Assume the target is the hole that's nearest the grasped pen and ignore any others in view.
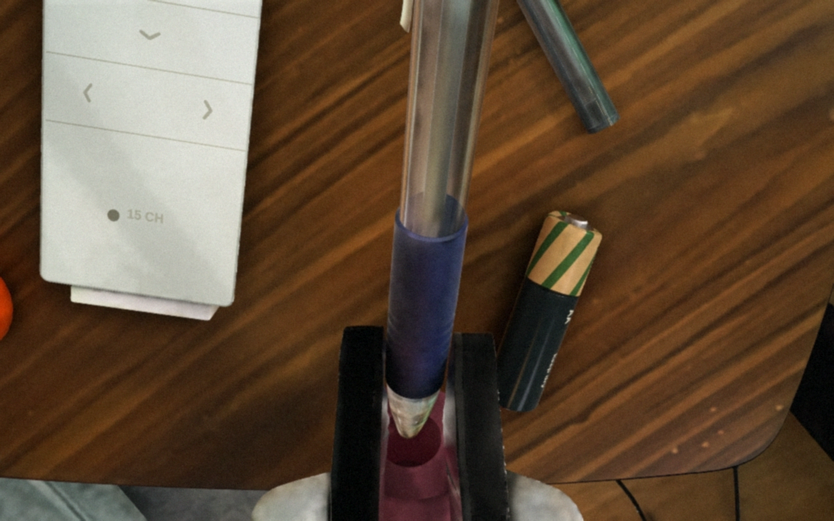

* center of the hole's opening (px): [409, 438]
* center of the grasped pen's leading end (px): [408, 430]
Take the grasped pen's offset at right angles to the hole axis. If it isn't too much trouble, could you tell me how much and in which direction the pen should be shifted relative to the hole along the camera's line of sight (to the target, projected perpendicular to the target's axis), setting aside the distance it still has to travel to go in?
1.6 mm toward the camera
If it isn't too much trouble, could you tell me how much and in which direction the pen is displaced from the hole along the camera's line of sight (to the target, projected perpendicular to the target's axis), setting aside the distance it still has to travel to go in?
1.6 mm away from the camera
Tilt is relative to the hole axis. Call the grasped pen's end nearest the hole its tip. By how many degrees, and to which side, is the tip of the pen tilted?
2° to the left
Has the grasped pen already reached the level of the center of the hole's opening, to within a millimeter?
yes
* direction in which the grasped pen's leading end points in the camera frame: [-0.07, 0.70, 0.72]
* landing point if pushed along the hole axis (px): [408, 431]
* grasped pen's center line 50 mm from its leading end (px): [427, 250]
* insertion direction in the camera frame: [-0.04, 0.75, 0.66]
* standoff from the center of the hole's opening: 0.2 mm
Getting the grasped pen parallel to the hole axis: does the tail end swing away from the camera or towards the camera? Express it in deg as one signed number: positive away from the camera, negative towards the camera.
5
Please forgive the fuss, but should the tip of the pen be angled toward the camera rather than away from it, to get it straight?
Yes
